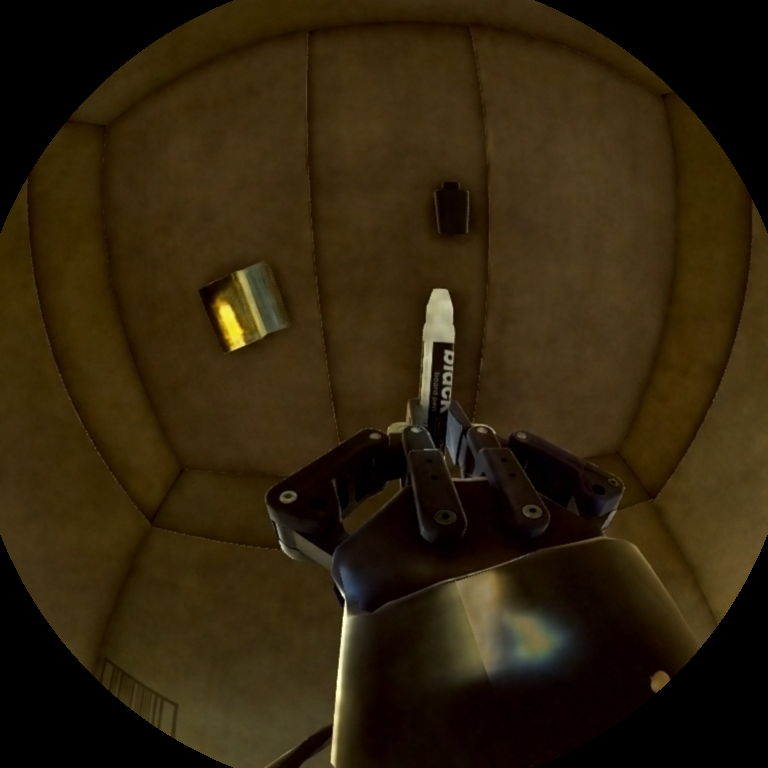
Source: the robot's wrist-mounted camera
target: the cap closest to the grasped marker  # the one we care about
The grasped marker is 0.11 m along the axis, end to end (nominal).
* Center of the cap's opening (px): [453, 232]
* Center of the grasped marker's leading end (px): [440, 290]
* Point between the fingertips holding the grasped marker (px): [430, 413]
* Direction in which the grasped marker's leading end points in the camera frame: [0.04, -0.99, -0.15]
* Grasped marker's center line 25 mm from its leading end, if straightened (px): [440, 333]
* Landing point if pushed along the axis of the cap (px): [439, 232]
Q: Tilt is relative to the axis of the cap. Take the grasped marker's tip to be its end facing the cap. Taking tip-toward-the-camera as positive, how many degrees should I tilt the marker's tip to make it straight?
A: 21 degrees
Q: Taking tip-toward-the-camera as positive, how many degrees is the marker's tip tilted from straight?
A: -21 degrees
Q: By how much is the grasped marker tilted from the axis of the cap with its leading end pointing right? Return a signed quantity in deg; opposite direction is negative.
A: 1
